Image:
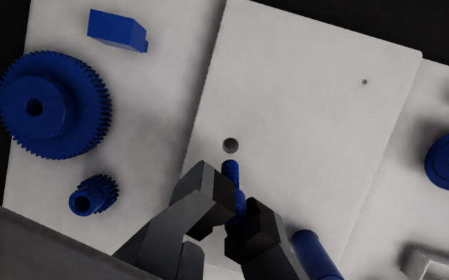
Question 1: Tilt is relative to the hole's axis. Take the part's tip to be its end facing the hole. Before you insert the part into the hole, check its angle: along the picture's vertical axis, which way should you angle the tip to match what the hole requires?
Down
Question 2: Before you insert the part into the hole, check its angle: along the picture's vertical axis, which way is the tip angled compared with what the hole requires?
Up
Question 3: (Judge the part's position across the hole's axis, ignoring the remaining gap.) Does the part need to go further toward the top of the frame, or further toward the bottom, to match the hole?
Further toward the top
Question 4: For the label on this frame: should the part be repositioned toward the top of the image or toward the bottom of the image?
Top
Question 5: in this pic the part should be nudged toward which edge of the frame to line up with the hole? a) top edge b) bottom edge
a
